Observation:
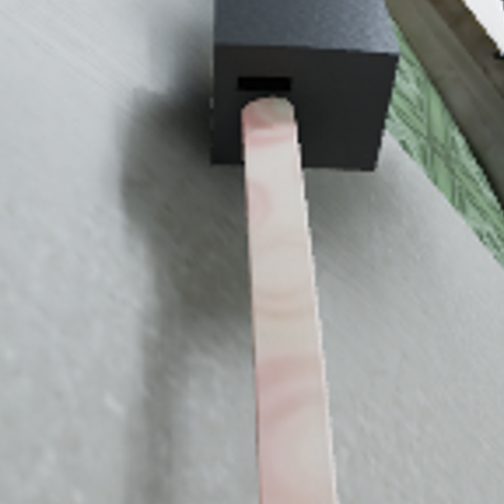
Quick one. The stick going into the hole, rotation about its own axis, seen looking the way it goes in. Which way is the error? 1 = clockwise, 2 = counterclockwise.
2
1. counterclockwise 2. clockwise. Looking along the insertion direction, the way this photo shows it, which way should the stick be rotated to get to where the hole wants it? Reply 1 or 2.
2
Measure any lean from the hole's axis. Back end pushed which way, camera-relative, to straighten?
Away from the camera.
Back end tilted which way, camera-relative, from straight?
Toward the camera.
